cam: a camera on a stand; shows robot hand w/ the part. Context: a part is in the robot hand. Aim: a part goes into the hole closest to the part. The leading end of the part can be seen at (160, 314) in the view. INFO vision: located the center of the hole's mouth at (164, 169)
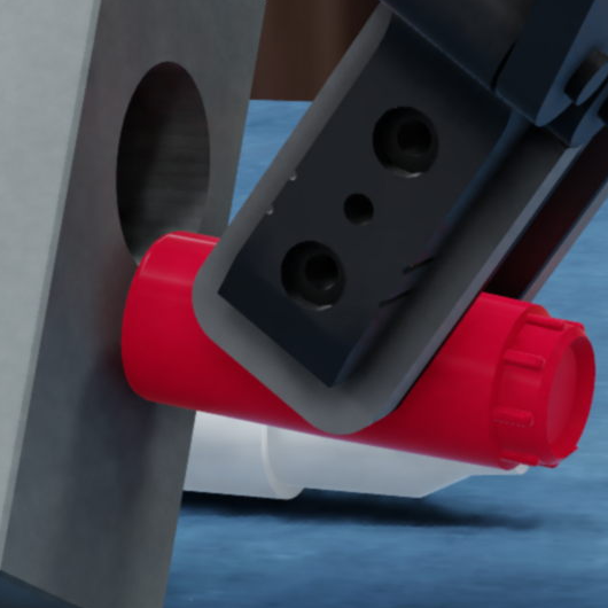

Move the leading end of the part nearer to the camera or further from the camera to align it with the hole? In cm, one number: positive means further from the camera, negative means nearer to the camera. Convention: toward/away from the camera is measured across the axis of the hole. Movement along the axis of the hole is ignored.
+0.51
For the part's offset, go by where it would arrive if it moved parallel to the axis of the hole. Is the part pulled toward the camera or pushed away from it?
pulled
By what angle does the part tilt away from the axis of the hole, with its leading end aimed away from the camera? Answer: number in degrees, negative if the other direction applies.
-0.1
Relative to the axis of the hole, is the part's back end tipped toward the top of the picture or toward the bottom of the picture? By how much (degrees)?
Down, 6.5 degrees
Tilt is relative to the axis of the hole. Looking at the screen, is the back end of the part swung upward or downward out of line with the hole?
downward
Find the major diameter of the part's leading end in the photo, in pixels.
173 px
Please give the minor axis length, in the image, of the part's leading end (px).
74 px
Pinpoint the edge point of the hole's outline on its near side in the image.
(116, 164)
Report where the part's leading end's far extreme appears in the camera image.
(196, 315)
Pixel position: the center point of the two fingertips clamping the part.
(366, 289)
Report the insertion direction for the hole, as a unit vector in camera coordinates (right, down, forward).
[-0.90, -0.07, 0.42]
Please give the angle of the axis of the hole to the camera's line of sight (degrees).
64.3 degrees
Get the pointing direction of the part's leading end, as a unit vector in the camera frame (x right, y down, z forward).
[-0.89, -0.19, 0.41]
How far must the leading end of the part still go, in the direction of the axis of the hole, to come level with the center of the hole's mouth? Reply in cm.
0.31 cm
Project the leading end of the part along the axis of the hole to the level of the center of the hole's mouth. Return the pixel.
(132, 312)
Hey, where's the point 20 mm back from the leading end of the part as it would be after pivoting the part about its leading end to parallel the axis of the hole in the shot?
(346, 328)
